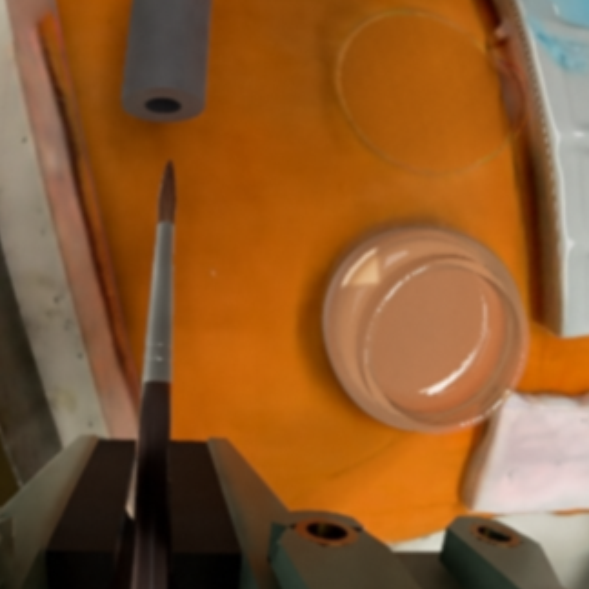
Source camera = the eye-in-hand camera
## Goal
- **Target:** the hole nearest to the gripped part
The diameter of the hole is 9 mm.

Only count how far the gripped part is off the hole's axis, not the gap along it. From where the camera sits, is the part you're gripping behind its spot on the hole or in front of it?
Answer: In front

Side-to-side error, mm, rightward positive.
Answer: 2.6 mm

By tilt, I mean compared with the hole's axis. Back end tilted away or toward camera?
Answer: toward

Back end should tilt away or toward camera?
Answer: away

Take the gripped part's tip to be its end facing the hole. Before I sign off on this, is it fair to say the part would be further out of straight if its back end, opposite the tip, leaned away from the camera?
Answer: No
